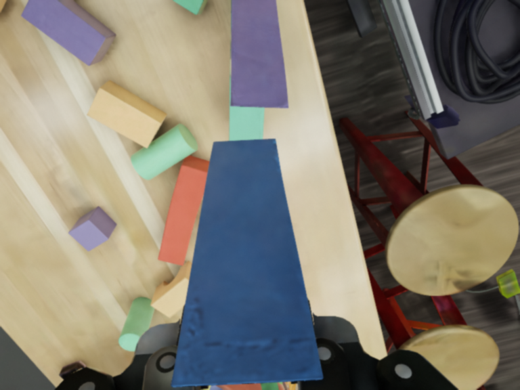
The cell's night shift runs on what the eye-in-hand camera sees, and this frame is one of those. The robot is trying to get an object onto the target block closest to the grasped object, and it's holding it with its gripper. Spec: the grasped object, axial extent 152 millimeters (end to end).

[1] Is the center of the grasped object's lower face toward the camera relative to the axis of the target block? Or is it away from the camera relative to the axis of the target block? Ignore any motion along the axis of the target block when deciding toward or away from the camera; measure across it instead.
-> Away
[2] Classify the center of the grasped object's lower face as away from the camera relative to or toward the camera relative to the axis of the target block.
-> Away
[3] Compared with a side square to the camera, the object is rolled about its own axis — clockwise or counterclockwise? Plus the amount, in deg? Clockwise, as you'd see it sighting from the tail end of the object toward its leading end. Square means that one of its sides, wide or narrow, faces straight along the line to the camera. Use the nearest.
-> Counterclockwise, 2.1 deg
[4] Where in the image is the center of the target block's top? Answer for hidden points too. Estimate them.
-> [247, 107]
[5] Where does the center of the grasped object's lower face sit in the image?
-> [247, 195]
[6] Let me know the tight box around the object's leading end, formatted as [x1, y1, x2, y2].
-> [213, 137, 276, 245]
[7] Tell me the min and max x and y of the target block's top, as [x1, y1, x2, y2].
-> [228, 63, 267, 146]
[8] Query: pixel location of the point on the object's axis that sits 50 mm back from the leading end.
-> [247, 243]
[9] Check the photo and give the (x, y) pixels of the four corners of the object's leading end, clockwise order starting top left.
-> [213, 140], [275, 137], [276, 243], [222, 245]
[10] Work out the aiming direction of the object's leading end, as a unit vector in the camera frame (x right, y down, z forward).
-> [-0.03, -0.48, 0.87]
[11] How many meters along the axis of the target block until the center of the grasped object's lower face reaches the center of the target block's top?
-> Hard to tell when looking along the axis: probably 0.1610 to 0.2030 m. A look from the side would settle it.
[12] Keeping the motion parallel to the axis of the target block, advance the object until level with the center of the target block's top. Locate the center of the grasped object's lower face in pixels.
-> [246, 114]
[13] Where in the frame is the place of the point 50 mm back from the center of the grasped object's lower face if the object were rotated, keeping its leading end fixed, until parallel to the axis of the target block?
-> [247, 241]
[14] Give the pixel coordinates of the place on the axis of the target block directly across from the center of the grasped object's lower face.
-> [247, 184]
